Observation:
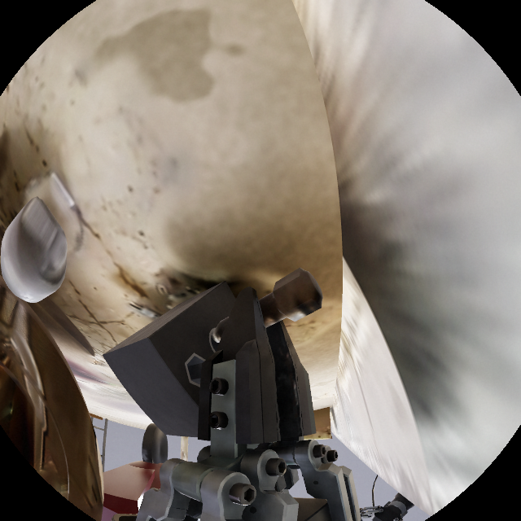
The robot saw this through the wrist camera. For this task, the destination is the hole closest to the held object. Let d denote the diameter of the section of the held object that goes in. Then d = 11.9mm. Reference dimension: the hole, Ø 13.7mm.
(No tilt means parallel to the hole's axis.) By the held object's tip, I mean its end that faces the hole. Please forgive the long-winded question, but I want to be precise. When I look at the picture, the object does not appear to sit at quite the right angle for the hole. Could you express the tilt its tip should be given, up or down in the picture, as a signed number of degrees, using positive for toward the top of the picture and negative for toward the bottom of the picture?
+5°
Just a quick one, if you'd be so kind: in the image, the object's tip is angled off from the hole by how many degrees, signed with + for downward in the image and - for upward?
+5°
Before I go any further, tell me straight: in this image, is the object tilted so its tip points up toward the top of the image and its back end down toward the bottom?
No
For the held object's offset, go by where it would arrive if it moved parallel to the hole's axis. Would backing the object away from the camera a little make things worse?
No
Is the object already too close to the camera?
Yes
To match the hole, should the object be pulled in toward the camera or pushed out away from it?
Pushed out
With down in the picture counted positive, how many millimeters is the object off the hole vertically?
-3.2 mm
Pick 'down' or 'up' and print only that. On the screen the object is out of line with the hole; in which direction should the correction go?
down
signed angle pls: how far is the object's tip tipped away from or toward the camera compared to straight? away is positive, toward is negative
+5°
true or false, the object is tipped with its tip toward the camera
false
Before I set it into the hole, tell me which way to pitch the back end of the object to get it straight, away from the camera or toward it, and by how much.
Away from the camera by 5°
